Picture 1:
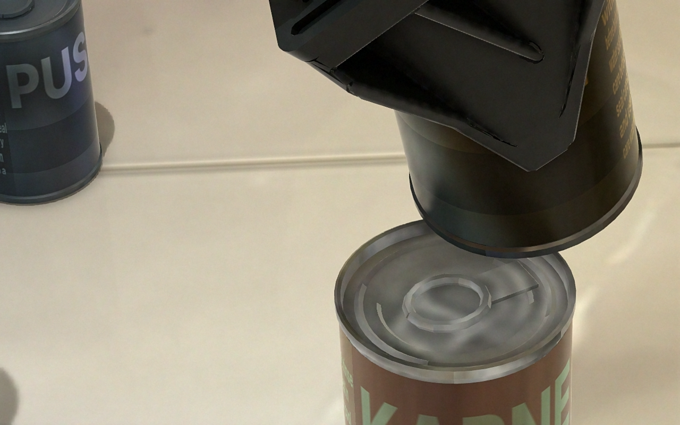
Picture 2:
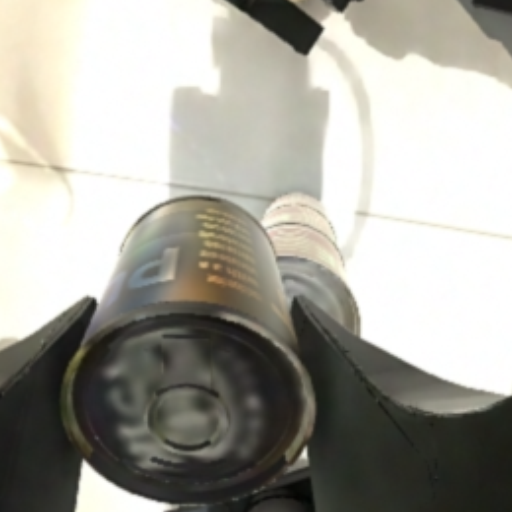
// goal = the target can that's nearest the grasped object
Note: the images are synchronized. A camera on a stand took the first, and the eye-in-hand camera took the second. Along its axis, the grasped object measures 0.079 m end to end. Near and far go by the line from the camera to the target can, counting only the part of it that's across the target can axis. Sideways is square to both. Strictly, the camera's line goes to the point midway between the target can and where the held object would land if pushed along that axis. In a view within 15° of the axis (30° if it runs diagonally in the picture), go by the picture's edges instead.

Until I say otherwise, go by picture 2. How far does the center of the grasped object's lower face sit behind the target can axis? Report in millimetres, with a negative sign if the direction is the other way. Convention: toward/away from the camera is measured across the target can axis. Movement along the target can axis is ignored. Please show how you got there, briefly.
Picture 2: leading end at (197, 271), target can at (285, 330)
Picture 1: leading end at (526, 168), target can at (454, 289)
Let g be the gap along the axis, d the offset away from picture 2's camera, and s the offset to the right in picture 2
s ≈ -35.3 mm
In picture 2 it looks -15.7 mm out along the axis: 0.33 g + 0.91 d + 0.25 s = -15.7
In picture 1 it looks 27.4 mm out along the axis: 0.77 g + 0.12 d - 0.63 s = 27.4
Solving: g = 8.4 mm, d = -10.6 mm
Answer: -10.6

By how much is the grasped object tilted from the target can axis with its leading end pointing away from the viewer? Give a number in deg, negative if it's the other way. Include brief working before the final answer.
If it were straight, the grasped object would be seen about 17° from end-on
It's seen about 24° from end-on
Its back end leans 24 - 17 = 7° away from the viewer, so its leading end points toward the viewer
Answer: -7

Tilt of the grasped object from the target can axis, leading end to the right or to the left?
left
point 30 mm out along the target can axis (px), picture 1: (452, 182)
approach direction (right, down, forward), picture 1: [0.04, 0.79, 0.62]
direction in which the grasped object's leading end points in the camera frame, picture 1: [0.19, 0.64, 0.74]
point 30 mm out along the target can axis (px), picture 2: (280, 363)
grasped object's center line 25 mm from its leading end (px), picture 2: (195, 305)
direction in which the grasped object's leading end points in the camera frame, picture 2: [-0.01, -0.31, 0.95]
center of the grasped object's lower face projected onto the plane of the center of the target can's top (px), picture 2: (202, 266)
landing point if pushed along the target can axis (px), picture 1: (526, 197)
